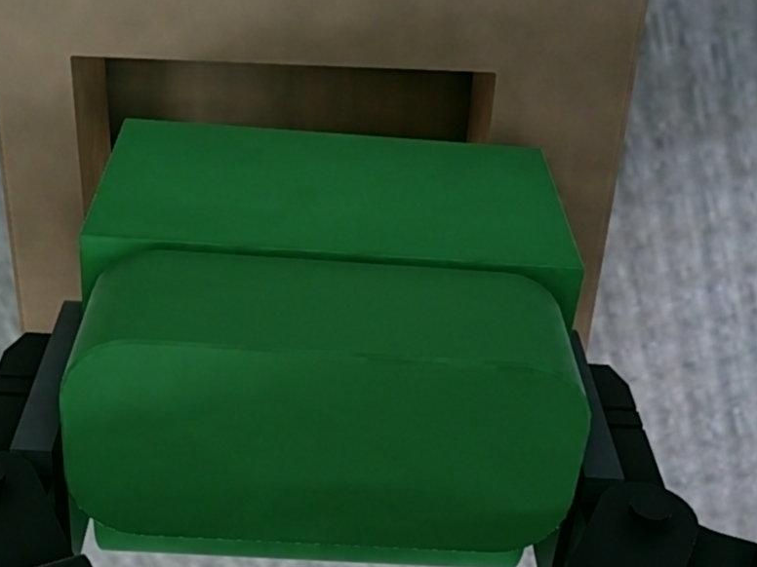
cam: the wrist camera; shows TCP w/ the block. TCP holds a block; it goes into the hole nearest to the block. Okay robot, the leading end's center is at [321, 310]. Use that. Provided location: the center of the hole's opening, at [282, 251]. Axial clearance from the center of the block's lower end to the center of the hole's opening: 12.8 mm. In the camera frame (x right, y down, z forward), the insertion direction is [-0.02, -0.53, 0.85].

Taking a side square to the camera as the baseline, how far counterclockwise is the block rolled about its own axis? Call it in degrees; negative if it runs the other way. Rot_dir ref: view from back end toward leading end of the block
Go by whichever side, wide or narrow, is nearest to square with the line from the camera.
-2.8
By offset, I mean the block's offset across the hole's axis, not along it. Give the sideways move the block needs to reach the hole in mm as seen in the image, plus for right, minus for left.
-7.1 mm
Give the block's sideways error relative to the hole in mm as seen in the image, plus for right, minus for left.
+7.1 mm
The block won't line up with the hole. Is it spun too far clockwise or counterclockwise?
It's spun 2.2° too far clockwise.
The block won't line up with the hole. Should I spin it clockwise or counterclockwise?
Spin it 2.2° counterclockwise.
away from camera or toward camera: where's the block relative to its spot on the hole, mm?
away from camera, 3.7 mm
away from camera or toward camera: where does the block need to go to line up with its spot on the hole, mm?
toward camera, 3.7 mm
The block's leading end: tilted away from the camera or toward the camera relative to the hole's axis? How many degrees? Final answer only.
0.6 deg toward
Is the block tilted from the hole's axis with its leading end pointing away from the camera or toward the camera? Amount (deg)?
0.6 deg toward
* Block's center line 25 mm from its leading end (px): [320, 400]
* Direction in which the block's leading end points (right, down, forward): [-0.02, -0.54, 0.84]
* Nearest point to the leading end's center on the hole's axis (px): [279, 288]
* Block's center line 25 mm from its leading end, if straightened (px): [319, 399]
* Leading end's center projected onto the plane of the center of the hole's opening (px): [322, 272]
